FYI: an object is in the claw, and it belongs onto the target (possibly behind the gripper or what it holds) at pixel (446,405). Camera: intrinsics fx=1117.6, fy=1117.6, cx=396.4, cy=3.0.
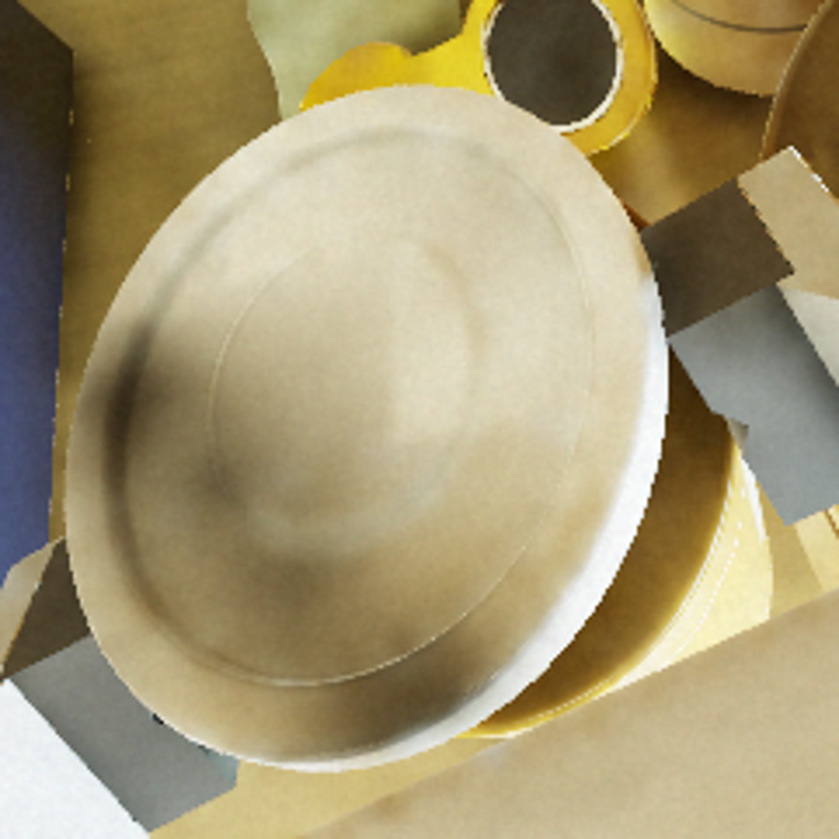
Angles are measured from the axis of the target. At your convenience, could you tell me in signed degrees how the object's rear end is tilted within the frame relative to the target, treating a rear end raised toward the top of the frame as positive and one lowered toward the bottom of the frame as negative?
+7°

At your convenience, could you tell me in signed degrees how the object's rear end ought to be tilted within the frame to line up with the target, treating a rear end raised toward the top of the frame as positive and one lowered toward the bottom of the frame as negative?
-7°

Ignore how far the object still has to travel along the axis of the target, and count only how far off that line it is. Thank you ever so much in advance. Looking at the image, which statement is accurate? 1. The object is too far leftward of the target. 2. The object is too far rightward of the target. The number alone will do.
1

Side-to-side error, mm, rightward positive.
-4 mm

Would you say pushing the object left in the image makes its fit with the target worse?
Yes

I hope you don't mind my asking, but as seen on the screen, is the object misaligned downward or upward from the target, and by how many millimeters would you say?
Downward, 1 mm

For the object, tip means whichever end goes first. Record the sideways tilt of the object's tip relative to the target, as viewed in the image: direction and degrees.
Right, 11°
